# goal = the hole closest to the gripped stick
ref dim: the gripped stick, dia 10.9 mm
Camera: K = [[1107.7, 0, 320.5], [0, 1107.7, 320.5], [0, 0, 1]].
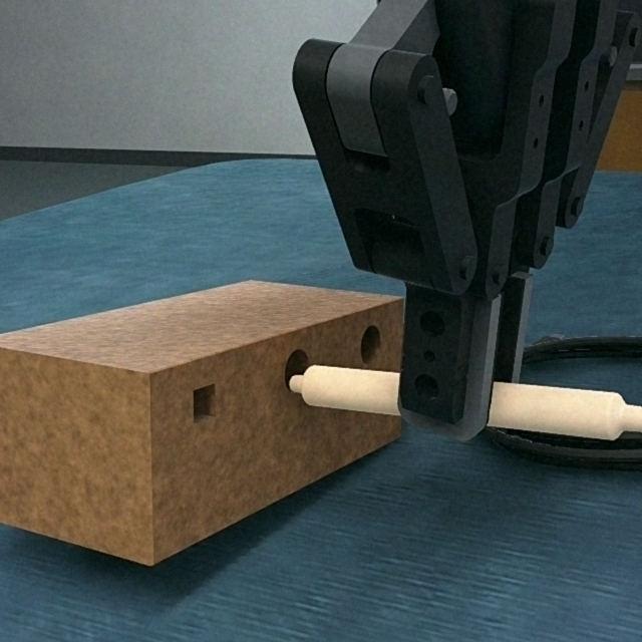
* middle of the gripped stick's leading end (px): (292, 383)
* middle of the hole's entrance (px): (296, 371)
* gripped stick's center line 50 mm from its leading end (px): (455, 400)
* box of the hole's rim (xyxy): [284, 348, 308, 393]
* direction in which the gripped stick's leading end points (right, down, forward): [-0.83, -0.05, 0.55]
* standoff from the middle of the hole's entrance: 2.7 mm
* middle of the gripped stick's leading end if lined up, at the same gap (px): (305, 372)
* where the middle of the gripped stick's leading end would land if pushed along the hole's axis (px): (284, 382)
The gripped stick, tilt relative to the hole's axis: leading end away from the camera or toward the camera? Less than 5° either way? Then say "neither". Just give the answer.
neither
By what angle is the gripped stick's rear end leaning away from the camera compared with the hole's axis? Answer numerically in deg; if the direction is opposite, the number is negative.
-3
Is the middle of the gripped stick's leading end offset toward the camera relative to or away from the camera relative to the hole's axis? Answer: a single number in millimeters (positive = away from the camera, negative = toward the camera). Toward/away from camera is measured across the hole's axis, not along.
-5.5
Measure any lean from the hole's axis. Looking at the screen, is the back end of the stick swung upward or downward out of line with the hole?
upward
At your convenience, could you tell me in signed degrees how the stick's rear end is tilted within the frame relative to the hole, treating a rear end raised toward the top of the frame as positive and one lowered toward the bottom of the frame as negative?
+3°
